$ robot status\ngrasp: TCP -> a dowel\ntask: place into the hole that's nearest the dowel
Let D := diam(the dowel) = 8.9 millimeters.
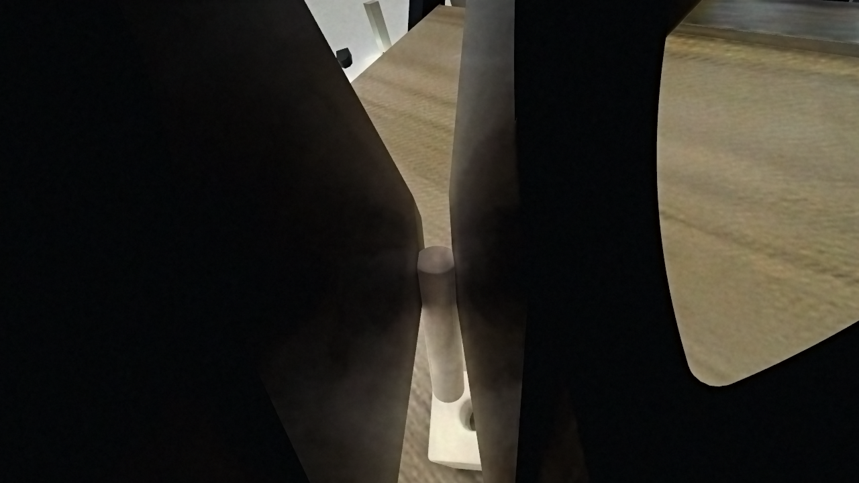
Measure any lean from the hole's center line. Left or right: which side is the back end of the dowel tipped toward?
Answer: Right
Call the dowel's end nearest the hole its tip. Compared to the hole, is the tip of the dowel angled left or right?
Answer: Left.
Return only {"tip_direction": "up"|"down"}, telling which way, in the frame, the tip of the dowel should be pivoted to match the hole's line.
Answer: {"tip_direction": "up"}
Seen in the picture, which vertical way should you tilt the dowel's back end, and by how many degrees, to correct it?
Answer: Down, 18°
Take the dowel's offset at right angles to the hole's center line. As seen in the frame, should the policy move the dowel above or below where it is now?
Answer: Below
